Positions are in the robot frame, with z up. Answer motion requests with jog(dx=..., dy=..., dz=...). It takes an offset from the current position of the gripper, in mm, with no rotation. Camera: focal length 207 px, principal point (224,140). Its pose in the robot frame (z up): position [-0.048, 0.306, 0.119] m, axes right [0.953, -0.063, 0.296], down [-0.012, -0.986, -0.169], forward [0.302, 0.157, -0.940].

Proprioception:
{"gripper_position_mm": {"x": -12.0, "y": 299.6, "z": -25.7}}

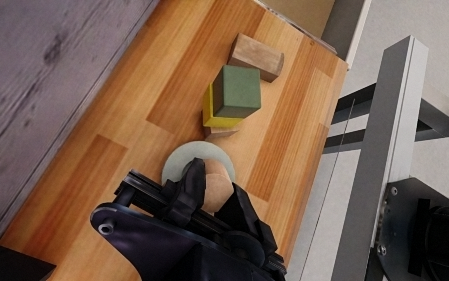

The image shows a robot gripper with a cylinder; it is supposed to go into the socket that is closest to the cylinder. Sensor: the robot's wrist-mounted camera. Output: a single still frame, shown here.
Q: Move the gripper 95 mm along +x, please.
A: jog(dx=95.0, dy=0.0, dz=0.0)
